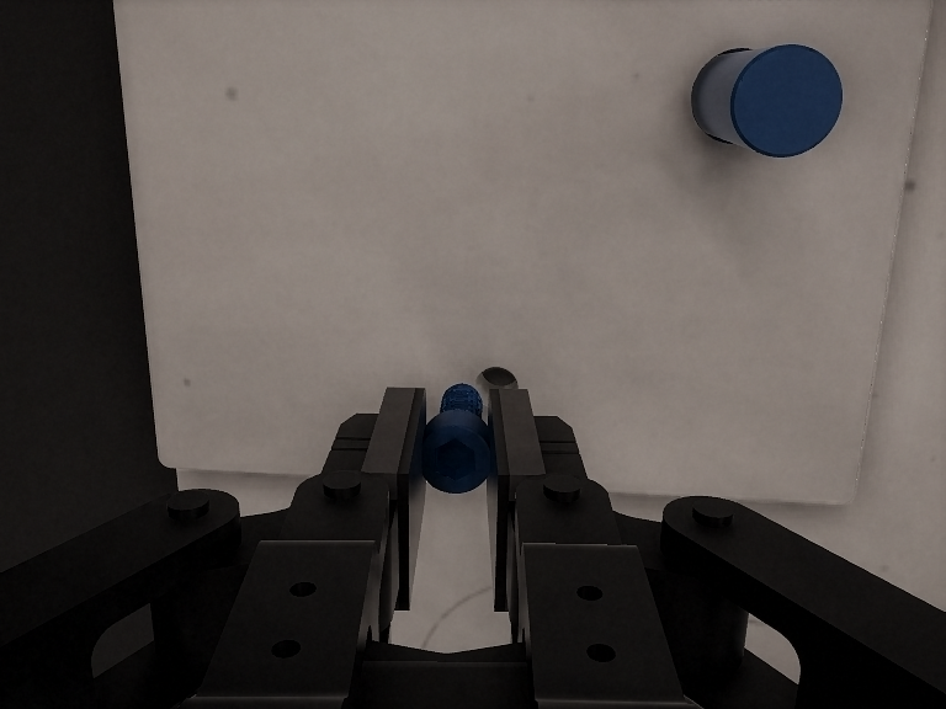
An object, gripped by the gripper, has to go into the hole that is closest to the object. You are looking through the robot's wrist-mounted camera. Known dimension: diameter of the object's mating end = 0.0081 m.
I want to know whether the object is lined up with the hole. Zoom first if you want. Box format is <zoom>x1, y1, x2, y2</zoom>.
<zoom>400, 320, 590, 510</zoom>
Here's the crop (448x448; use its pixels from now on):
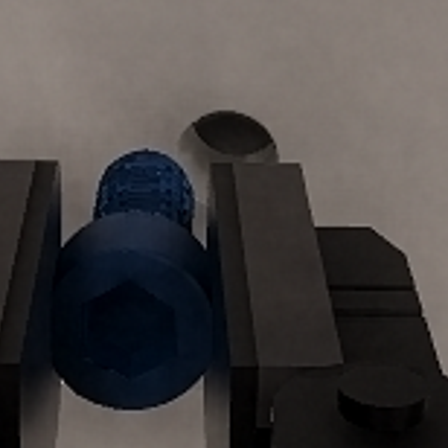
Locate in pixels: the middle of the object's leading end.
(145, 195)
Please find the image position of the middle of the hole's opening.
(226, 161)
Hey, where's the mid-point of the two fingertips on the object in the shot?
(131, 319)
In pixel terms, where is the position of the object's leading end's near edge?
(157, 150)
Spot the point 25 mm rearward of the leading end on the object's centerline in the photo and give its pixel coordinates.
(131, 314)
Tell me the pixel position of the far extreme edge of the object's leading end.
(134, 240)
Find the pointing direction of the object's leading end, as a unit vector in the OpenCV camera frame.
[0.03, -0.29, 0.96]
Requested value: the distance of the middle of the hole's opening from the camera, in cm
18.5 cm
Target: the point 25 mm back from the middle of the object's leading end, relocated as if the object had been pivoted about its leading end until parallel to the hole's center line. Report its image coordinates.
(109, 314)
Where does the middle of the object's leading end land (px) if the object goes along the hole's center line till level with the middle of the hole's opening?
(157, 157)
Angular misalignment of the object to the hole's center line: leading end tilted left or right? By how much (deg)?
Left, 4°
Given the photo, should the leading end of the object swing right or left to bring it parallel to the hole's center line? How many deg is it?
Right, 4°
